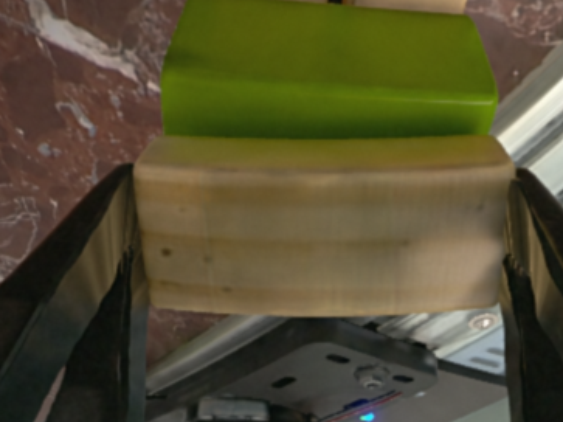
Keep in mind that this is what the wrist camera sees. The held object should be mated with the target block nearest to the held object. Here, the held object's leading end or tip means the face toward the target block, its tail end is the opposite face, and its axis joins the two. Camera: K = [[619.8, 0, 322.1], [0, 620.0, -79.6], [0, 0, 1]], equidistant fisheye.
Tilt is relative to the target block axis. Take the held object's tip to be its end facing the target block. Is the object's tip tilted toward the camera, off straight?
No.

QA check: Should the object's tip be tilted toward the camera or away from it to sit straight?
The tip should be tilted 21° toward the camera.

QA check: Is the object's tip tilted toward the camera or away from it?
The tip is tilted 21° away from the camera.

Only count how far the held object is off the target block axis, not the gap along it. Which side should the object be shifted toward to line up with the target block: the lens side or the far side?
the lens side

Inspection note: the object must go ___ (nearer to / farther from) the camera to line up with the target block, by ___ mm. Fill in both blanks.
Nearer to, 6.6 mm

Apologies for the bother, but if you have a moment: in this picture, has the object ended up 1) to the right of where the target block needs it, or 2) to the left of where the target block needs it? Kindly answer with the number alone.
1

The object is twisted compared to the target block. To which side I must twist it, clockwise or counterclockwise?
Clockwise

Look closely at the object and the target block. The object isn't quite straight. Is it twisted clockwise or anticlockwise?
anticlockwise
